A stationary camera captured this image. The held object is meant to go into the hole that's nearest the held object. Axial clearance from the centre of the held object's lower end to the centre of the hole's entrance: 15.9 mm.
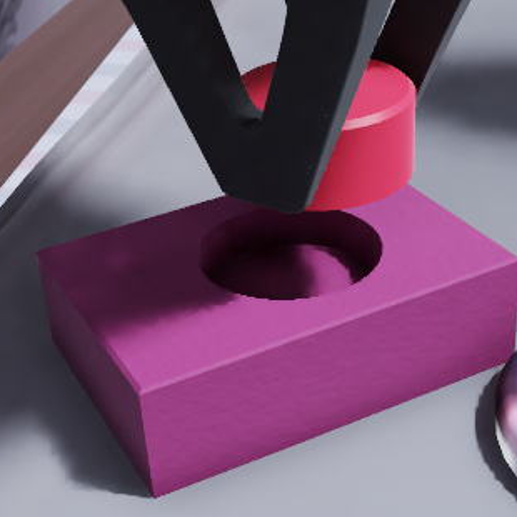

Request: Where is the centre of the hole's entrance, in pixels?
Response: [289, 249]
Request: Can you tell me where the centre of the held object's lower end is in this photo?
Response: [321, 167]
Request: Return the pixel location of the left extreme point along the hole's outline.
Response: [196, 253]
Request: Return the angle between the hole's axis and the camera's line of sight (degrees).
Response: 60
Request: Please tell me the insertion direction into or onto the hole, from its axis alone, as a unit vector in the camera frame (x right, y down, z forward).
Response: [0.08, 0.84, 0.54]
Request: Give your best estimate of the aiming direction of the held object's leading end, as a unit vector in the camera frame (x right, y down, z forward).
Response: [0.07, 0.84, 0.53]
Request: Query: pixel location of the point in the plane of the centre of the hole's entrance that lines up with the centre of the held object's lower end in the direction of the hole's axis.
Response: [324, 251]
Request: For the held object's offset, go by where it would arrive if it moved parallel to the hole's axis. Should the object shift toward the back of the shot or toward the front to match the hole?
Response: Toward the back
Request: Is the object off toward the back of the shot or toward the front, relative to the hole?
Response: Toward the front
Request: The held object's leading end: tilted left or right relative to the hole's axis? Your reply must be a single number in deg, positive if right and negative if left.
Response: 0
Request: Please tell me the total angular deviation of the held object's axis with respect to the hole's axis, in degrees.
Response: 1
